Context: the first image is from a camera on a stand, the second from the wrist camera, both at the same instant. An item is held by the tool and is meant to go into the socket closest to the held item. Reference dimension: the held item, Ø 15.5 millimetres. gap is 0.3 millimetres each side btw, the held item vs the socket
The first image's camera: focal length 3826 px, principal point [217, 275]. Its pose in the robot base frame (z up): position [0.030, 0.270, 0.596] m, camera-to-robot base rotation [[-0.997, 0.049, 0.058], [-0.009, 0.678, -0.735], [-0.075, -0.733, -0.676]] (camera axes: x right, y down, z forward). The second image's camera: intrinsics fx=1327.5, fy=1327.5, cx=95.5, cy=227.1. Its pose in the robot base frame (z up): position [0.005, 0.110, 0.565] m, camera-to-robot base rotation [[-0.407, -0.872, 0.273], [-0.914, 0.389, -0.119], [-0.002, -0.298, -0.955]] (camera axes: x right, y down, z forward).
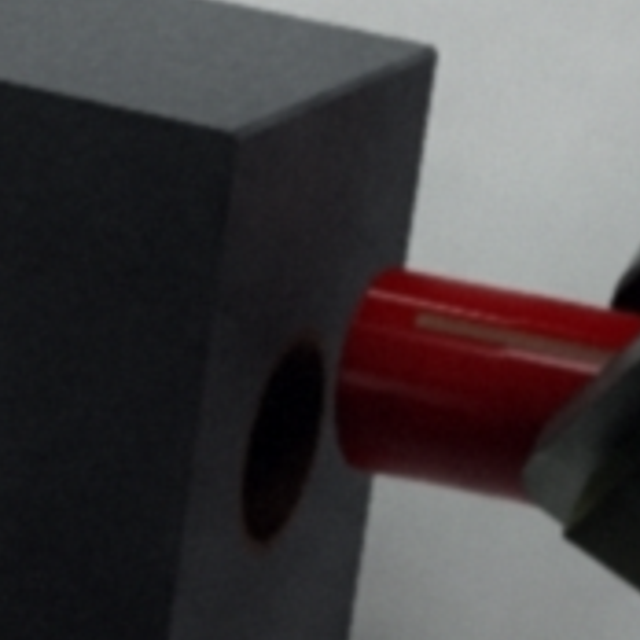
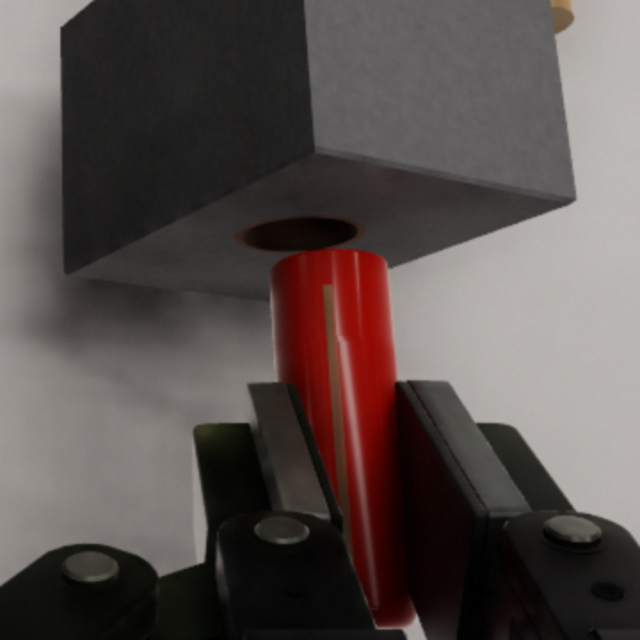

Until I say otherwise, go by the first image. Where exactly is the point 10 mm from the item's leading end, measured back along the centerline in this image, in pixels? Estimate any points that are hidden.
[497, 393]
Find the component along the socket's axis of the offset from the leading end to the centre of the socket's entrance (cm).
0.70 cm
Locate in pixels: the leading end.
[373, 368]
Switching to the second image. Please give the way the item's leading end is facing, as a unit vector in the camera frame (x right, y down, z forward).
[-0.01, -0.93, 0.36]
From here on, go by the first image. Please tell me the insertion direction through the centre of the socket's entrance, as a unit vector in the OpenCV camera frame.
[-0.92, -0.22, 0.34]
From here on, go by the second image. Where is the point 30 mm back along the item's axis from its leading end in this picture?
[345, 495]
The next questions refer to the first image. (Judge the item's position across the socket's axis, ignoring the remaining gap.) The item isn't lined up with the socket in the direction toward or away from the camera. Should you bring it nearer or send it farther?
Farther
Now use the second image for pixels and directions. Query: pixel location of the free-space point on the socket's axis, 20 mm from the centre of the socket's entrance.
[309, 376]
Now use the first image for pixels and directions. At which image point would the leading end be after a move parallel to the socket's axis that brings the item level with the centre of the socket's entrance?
[288, 347]
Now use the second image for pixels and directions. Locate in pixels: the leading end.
[327, 267]
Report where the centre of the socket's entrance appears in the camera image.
[299, 235]
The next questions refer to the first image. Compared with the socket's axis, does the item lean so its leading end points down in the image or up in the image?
Down
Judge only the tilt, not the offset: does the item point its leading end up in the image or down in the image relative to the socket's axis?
Down
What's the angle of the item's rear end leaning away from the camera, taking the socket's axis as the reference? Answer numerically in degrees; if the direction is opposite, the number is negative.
-3.2
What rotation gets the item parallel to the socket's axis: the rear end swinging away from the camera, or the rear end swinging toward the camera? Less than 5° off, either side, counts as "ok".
ok
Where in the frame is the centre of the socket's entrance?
[284, 440]
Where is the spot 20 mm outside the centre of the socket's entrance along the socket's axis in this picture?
[529, 502]
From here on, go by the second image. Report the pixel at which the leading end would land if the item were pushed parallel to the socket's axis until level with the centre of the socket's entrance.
[324, 217]
